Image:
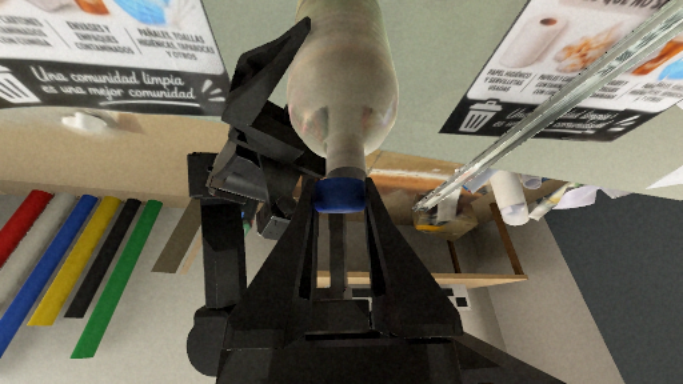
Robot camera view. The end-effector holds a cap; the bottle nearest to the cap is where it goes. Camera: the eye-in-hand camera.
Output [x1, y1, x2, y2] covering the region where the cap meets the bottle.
[280, 120, 420, 260]
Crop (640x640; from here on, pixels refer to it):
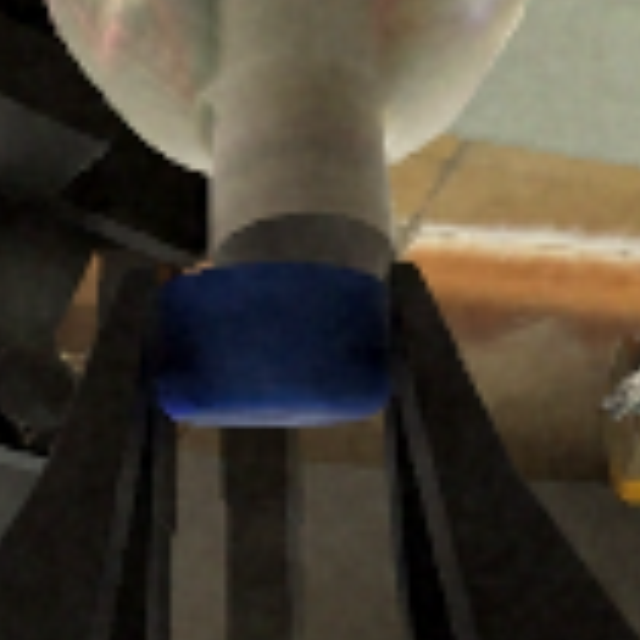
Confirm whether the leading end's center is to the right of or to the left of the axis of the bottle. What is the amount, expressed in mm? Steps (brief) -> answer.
Leading end at [271, 292], bottle at [304, 265]
Gap along the axis ≈ 6.2 mm
Pushed straight on, it lands at [270, 250]
Its miss has a component of 33.3 px left
Scale that way ≈ 7.82 px/mm
Offset = 33.3 / 7.82 = 4.3 mm
Final answer: Left, 4.3 mm
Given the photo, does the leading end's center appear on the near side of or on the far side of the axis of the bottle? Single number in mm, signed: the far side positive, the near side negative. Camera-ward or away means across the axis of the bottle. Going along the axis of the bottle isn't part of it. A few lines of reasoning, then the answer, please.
Leading end at [271, 292], bottle at [304, 265]
Gap along the axis ≈ 6.2 mm
Pushed straight on, it lands at [270, 250]
Its miss has a component of 16.8 px to the near side
Scale that way ≈ 4.2 px/mm
Offset = 16.8 / 4.2 = 4.0 mm
Final answer: -4.0
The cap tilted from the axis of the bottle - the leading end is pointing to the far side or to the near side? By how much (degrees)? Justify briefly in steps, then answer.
If it were straight, the cap would be seen about 59° from end-on
It's seen about 76° from end-on
Its rear end leans 76 - 59 = 17° to the far side, so its leading end points to the near side
Final answer: Near side, 17 degrees
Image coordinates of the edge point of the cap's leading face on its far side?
[274, 318]
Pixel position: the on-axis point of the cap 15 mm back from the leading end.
[274, 413]
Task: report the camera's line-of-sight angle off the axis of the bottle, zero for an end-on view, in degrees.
58 degrees
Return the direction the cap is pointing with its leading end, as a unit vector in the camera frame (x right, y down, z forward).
[-0.03, -0.98, 0.21]
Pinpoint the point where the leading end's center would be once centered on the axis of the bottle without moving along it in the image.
[306, 307]
